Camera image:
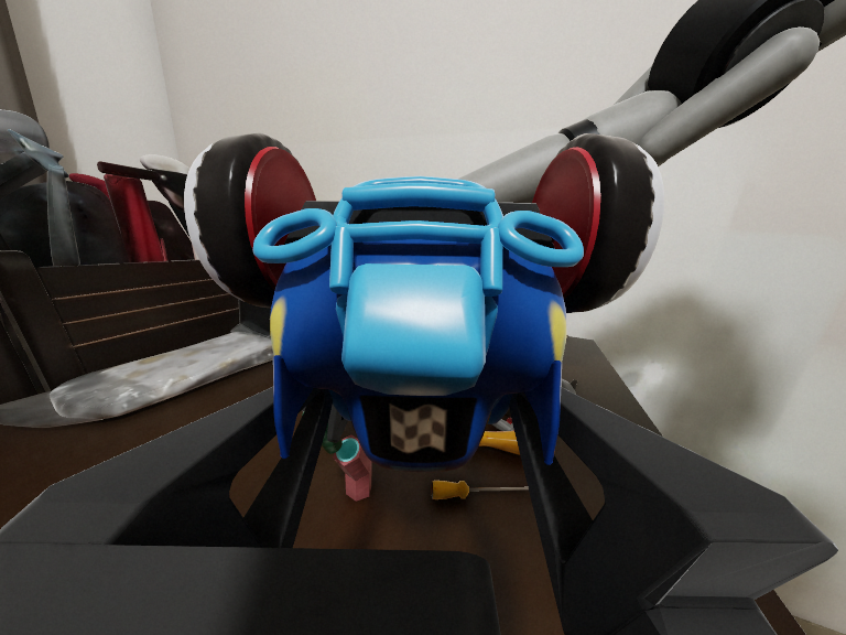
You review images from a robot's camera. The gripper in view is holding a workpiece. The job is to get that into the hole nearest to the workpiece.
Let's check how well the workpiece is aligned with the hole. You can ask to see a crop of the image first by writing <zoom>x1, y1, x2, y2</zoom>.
<zoom>280, 390, 400, 510</zoom>
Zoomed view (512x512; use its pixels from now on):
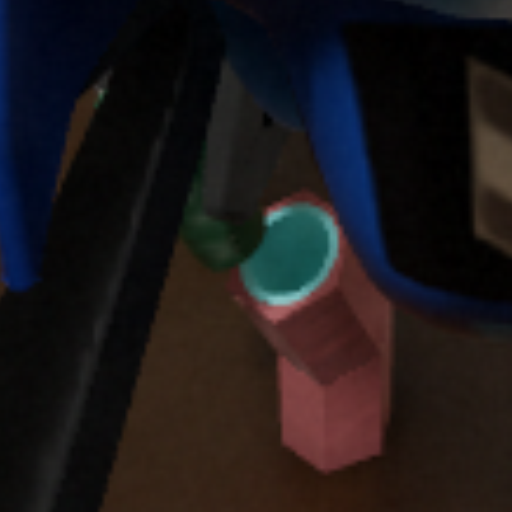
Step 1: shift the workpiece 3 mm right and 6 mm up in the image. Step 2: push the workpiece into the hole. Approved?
Yes. It's already straight, so go ahead.
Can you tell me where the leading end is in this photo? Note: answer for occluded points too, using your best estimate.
(230, 233)
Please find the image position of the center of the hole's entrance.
(289, 252)
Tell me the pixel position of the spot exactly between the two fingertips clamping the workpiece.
(181, 220)
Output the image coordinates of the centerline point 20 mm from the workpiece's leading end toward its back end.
(196, 184)
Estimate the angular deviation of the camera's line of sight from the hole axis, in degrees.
29.5 degrees
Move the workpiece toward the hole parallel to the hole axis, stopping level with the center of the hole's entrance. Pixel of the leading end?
(268, 285)
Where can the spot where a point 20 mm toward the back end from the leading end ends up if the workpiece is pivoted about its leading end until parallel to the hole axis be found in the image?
(194, 185)
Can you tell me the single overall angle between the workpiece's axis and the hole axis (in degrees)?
0.9 degrees
